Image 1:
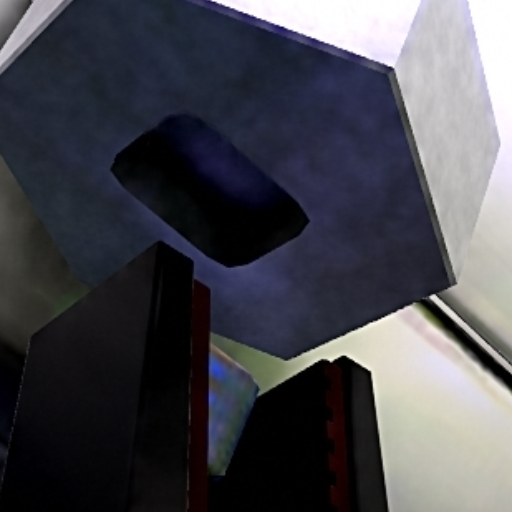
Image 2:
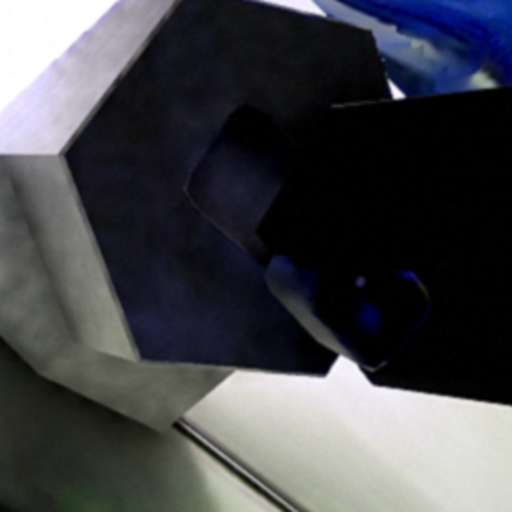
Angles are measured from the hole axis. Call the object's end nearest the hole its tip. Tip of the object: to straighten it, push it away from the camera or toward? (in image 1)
Away

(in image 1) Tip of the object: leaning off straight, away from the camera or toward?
Toward

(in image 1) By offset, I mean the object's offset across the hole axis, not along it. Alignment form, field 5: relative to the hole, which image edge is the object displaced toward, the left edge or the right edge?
Right edge

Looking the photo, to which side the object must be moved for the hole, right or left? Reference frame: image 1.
Left

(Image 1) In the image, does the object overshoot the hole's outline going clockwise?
Yes.

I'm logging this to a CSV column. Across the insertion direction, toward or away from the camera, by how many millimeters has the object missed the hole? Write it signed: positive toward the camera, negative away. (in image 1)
-10.9

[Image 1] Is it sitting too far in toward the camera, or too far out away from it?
Too far out away from it

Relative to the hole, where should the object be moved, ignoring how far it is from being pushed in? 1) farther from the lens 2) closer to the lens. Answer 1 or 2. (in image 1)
2
